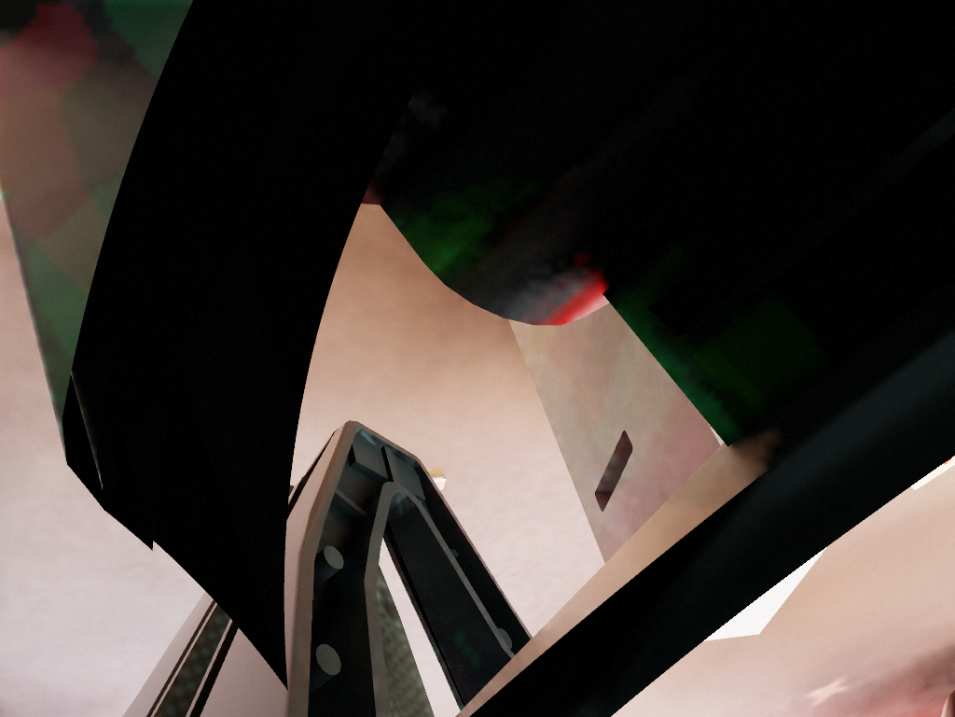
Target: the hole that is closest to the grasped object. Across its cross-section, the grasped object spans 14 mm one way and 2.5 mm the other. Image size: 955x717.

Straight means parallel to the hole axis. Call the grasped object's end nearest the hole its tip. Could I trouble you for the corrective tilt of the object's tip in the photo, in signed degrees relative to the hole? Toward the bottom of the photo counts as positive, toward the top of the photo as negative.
+4°
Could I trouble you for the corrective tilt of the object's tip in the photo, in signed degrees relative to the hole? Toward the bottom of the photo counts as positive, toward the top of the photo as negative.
+4°
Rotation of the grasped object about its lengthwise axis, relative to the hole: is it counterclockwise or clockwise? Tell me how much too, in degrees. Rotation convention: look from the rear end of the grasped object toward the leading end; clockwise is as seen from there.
Clockwise, 3 deg
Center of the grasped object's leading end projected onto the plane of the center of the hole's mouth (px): (614, 468)
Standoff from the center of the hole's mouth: 27.5 mm
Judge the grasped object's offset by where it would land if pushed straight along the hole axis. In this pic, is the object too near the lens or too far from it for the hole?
Too near
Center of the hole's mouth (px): (613, 472)
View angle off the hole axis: 63 deg
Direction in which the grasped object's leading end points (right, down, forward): [0.93, -0.06, 0.37]
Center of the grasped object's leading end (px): (443, 478)
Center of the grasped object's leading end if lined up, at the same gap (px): (442, 481)
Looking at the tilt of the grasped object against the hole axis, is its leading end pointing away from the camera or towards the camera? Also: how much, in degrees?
Away, 3 deg
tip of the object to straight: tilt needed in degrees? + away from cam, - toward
-3°
